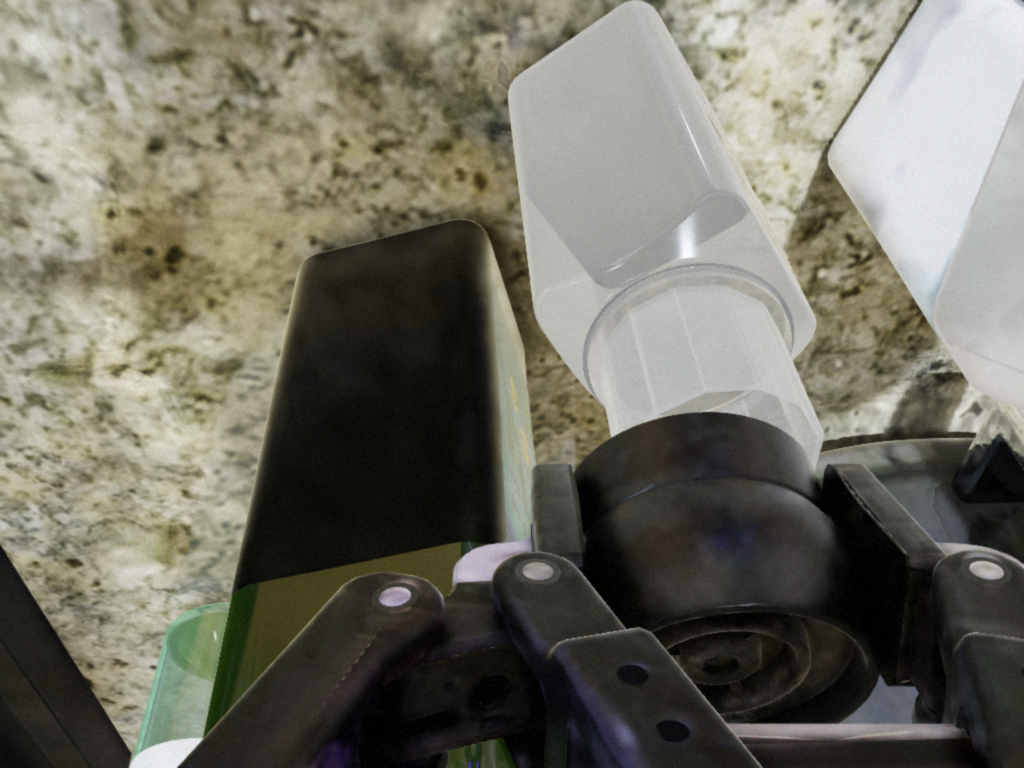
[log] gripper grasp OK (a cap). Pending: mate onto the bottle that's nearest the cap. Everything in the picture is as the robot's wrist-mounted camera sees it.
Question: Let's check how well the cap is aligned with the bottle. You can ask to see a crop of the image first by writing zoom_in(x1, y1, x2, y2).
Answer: zoom_in(440, 220, 960, 740)
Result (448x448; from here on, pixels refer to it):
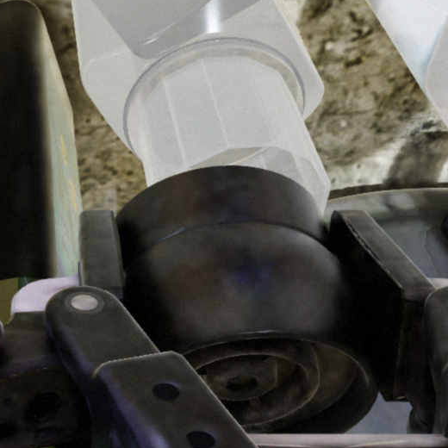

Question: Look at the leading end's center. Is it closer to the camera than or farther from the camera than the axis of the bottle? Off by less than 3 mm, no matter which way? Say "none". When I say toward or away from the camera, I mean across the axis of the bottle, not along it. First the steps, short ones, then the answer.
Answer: Leading end at (213, 241), bottle at (241, 206)
Gap along the axis ≈ 12.9 mm
Pushed straight on, it lands at (202, 198)
Its miss has a component of 17.9 px closer to the camera
Scale that way ≈ 2.89 px/mm
Offset = 17.9 / 2.89 = 6.2 mm
Final answer: closer

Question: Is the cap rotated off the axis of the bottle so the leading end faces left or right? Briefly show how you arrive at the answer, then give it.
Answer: Leading end at (213, 241)
30 mm back along its center line: (237, 362)
If it were straight, that would be at (244, 360)
The difference has a component of 6.8 px left
At about 5.29 px/mm, that's 6.8 / 5.29 = 1.3 mm
Its back end leans asin(1.3 / 30) = 2° that way, so its leading end points right
Final answer: right

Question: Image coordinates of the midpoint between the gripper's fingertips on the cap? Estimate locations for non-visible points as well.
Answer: (218, 243)

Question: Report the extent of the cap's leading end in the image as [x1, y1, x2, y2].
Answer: [105, 164, 322, 304]

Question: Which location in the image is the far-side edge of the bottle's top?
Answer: (255, 259)

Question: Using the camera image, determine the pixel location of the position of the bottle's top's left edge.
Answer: (156, 228)

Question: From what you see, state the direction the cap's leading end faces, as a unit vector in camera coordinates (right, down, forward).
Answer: [-0.02, -0.68, 0.73]

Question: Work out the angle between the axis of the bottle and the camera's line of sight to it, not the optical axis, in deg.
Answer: 49

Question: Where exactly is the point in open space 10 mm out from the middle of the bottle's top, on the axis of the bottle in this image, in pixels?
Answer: (251, 238)
